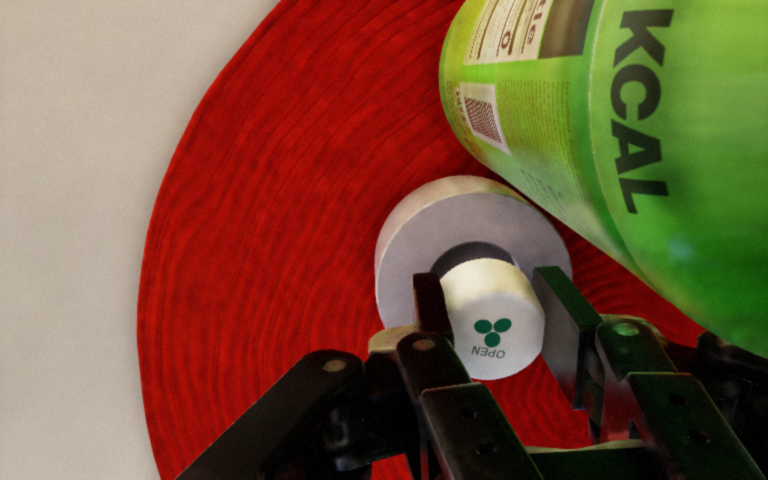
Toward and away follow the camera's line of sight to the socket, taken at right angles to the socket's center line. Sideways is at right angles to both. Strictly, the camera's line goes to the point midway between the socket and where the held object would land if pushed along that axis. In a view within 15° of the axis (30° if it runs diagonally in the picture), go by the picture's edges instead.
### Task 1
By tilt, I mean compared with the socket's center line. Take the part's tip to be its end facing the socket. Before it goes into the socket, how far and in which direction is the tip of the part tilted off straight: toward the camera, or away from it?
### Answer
10° toward the camera
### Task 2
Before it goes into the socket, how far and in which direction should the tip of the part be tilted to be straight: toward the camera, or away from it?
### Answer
10° away from the camera
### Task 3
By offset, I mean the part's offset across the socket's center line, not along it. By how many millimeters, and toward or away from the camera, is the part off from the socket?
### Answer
2.2 mm toward the camera.
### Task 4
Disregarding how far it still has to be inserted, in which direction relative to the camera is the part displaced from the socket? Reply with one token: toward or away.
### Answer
toward
